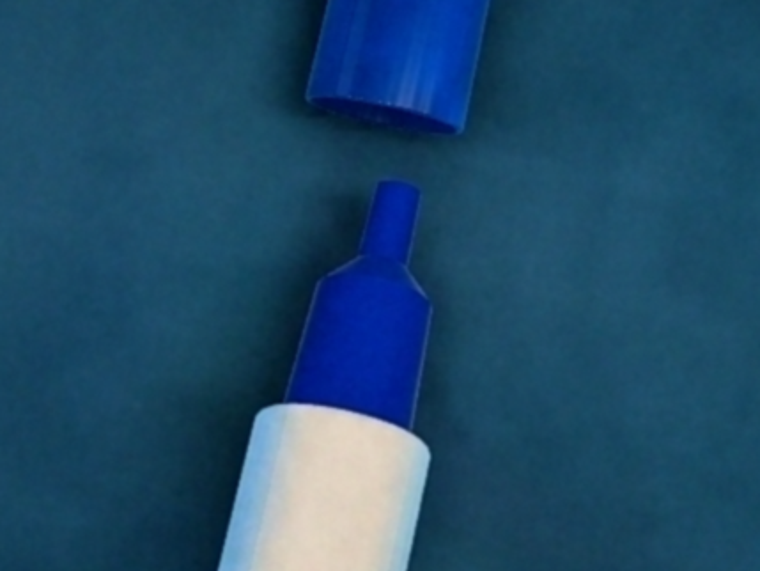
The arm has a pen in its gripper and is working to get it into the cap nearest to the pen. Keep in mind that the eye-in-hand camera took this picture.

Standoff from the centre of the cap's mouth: 6 mm
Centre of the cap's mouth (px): (383, 116)
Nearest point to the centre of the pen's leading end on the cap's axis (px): (368, 186)
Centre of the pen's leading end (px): (398, 190)
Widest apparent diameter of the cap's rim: 149 px
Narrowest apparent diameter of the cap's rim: 19 px
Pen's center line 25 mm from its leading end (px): (336, 465)
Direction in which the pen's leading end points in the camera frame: [0.22, -0.95, 0.24]

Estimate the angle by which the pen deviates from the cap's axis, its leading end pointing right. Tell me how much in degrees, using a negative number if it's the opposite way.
0

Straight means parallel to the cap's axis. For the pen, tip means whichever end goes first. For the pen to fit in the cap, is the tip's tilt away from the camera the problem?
Yes

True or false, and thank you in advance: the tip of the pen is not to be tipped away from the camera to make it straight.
True
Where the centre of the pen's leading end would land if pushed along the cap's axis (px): (414, 118)
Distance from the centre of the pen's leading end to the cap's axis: 4 mm
